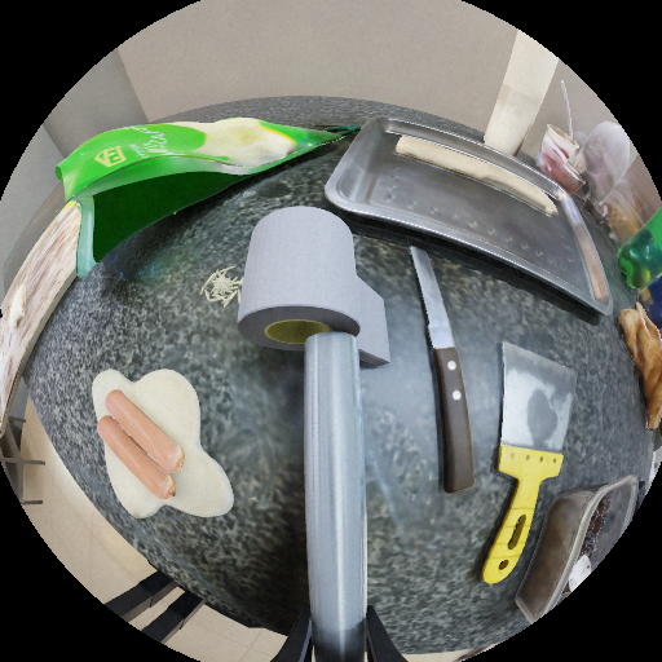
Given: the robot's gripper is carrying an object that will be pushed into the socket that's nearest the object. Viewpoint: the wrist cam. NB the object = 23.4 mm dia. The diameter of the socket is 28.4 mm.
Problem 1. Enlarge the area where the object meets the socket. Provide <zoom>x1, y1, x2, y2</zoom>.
<zoom>190, 280, 500, 590</zoom>
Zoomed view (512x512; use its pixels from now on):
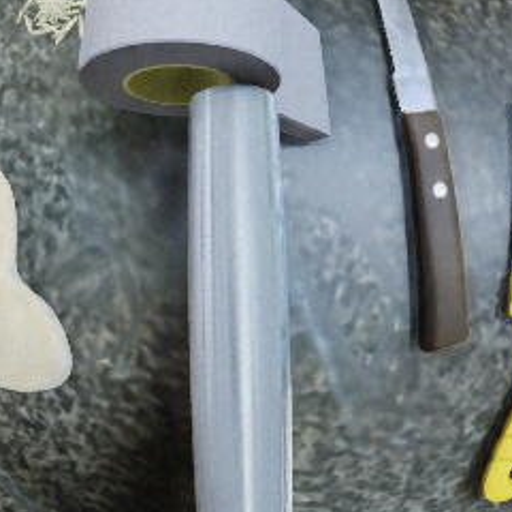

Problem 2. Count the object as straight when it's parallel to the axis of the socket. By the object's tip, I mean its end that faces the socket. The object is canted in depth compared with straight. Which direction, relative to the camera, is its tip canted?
Away from the camera

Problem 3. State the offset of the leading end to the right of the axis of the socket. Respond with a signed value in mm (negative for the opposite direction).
14.6

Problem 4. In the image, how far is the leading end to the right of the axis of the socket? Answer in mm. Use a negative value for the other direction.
14.6

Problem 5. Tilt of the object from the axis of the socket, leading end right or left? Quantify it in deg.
right, 1 deg

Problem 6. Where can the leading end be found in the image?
[233, 102]

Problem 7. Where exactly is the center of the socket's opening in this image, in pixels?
[179, 87]

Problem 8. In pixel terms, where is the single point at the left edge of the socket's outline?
[128, 87]

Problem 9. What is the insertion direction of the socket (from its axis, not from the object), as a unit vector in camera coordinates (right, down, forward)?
[-0.03, -0.93, 0.36]

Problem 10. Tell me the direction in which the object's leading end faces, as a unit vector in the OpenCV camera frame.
[-0.02, -0.90, 0.44]

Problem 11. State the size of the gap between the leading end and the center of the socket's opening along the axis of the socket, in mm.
4.7 mm

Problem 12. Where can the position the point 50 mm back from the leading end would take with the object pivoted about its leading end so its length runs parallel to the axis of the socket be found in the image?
[239, 294]

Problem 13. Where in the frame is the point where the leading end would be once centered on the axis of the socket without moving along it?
[178, 103]

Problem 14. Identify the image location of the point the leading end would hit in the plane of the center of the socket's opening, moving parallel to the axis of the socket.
[232, 86]

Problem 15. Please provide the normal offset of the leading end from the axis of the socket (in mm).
14.6 mm
